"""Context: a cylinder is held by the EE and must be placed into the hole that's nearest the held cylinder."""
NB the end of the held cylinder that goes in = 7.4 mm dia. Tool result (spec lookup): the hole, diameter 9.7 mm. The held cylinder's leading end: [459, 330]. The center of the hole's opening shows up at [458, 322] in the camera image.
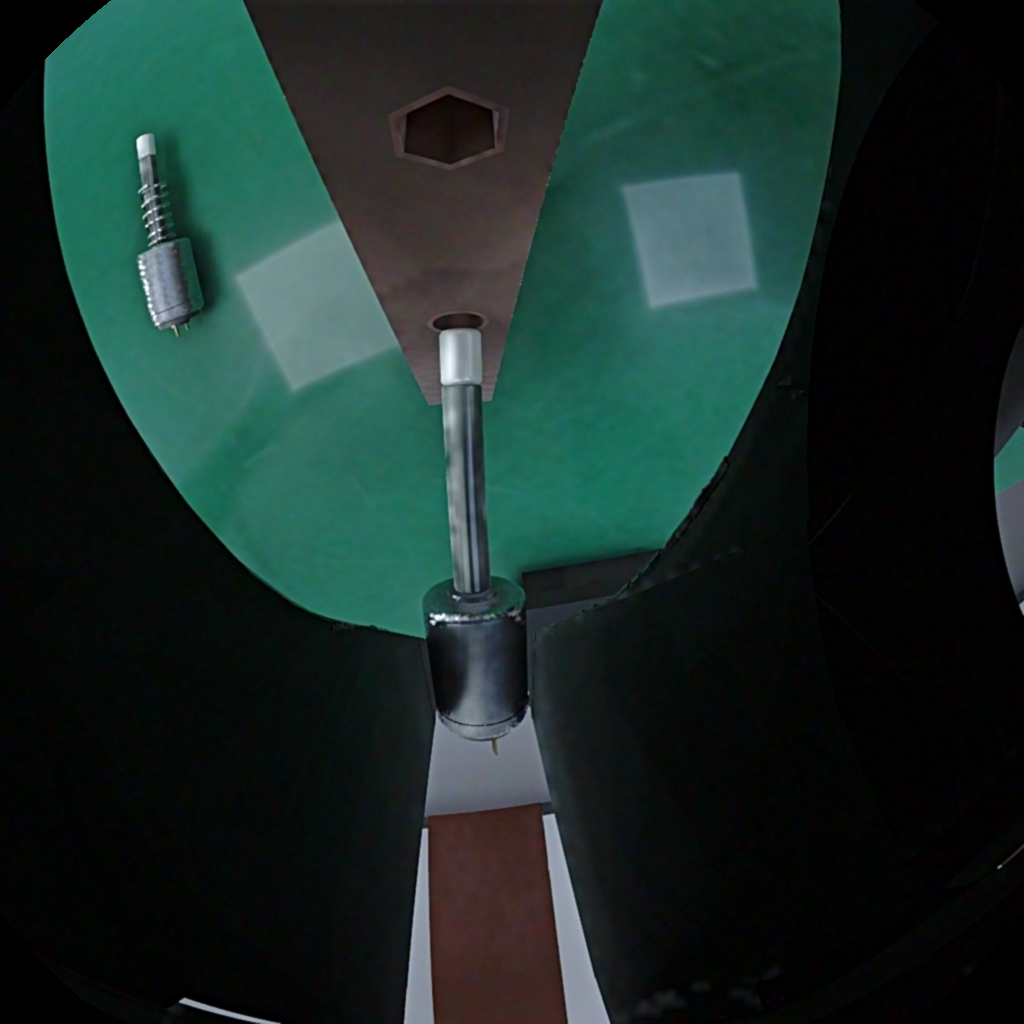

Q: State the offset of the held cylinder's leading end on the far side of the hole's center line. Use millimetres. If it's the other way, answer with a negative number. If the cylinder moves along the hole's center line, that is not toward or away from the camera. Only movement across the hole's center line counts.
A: -3
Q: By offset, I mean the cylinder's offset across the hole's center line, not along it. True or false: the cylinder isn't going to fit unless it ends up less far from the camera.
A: False
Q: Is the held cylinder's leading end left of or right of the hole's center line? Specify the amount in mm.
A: 0 mm
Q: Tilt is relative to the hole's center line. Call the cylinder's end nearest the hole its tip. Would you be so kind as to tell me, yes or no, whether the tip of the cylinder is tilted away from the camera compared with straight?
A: No
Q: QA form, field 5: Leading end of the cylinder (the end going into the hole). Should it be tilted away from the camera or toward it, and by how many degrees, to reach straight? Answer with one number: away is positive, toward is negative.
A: 11°
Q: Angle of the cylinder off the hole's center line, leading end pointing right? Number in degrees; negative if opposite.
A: +1
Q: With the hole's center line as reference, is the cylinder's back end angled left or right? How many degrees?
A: left, 1°
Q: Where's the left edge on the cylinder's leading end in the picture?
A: [439, 331]
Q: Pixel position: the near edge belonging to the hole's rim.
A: [457, 313]
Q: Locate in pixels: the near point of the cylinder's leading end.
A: [459, 327]
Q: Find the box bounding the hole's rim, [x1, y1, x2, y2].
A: [432, 313, 484, 331]
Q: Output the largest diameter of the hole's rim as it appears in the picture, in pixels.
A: 51 px
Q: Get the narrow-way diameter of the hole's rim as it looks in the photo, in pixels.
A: 18 px
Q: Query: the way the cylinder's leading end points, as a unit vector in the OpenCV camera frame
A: [-0.03, -0.97, -0.25]
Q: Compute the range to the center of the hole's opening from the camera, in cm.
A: 8.7 cm
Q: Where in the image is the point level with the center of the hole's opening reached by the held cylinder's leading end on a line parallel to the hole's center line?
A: [459, 316]
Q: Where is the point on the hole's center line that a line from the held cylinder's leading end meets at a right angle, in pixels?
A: [458, 336]
